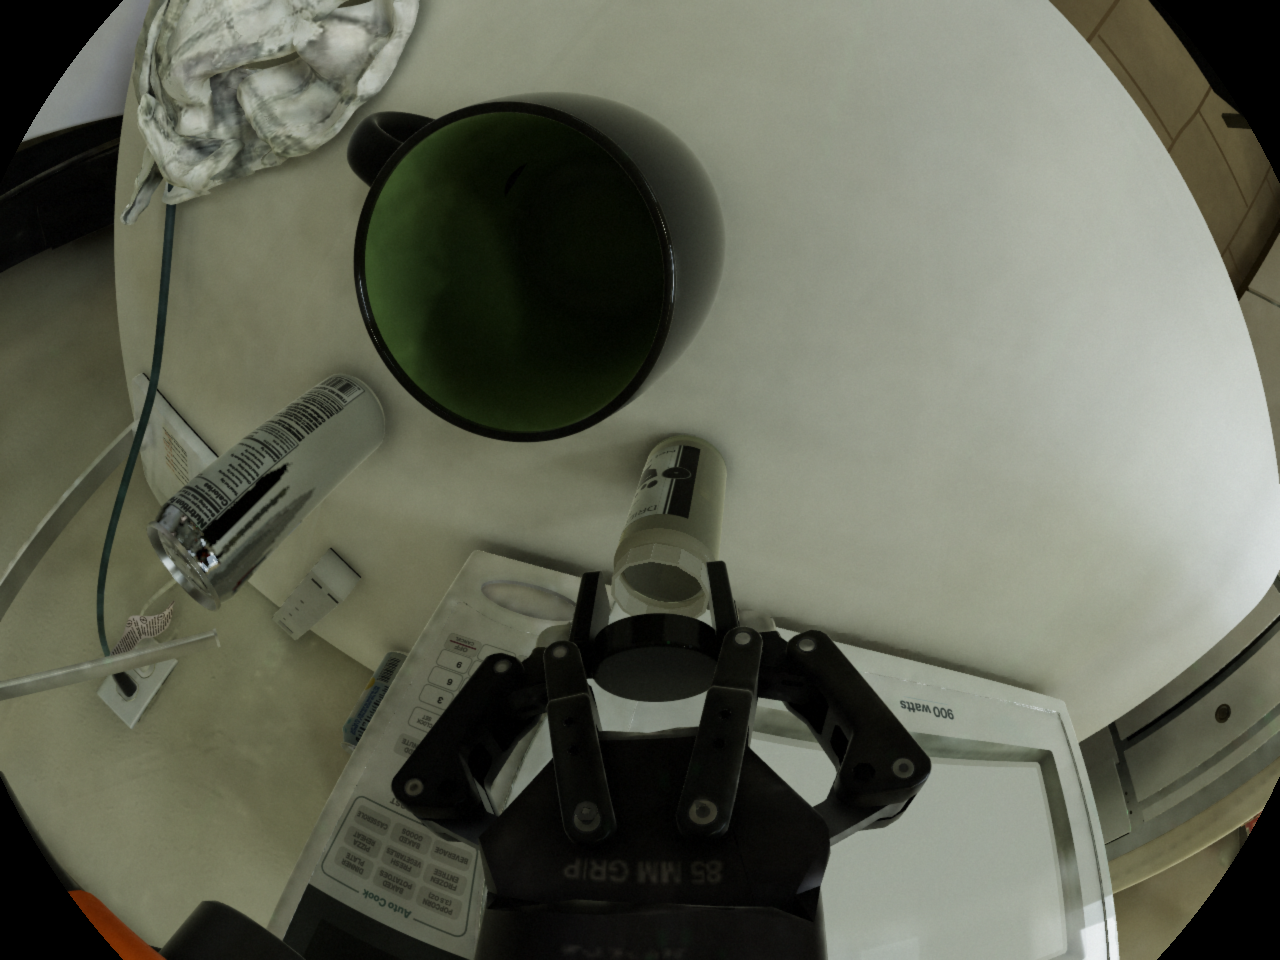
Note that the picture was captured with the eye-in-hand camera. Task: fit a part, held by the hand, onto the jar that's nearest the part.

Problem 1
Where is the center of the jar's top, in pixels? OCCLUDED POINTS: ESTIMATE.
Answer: [659, 595]

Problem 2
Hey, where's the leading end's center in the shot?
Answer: [657, 647]

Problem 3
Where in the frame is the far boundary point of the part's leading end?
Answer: [649, 675]

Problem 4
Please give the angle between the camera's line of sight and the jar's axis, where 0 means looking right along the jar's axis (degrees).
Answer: 49

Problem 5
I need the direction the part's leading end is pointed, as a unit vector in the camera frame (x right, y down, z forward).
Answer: [0.01, -0.65, 0.76]

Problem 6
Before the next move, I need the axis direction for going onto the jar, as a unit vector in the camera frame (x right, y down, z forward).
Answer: [0.19, -0.56, 0.80]

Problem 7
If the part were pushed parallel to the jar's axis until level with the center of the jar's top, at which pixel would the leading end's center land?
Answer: [667, 597]

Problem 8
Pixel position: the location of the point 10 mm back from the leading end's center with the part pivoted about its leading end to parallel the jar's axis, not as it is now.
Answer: [652, 671]

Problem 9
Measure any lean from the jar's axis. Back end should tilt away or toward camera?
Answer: toward

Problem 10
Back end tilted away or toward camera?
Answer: away

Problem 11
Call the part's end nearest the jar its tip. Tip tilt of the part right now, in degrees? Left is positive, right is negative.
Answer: +11°
